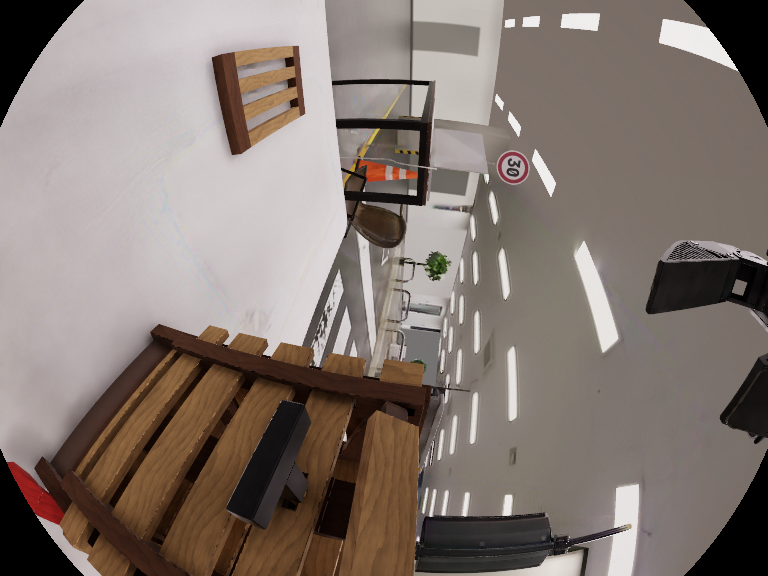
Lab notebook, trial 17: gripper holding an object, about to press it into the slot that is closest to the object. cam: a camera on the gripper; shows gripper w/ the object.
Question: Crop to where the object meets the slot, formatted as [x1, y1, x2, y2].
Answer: [340, 370, 460, 490]
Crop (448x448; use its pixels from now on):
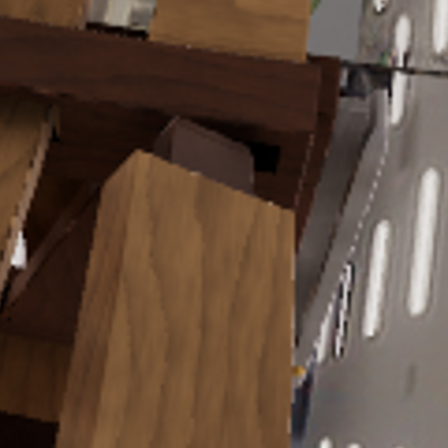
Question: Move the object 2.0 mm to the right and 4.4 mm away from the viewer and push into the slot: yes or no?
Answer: No. Swing the object's rear end 4° to the left and 5° away from the viewer, pivoting on its leading end. Roll it 26° anticlockwise, as seen from its rear end. Then make that move, and guide it straight in.
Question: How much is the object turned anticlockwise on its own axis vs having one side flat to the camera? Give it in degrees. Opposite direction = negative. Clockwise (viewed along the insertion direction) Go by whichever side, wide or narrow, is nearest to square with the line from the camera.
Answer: -28
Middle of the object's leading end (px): (205, 137)
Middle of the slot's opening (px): (218, 152)
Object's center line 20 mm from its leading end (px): (193, 264)
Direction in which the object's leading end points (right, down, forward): [0.10, -0.43, 0.90]
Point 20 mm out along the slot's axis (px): (195, 282)
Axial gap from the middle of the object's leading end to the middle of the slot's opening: 1.0 mm
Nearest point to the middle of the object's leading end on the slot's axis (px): (217, 158)
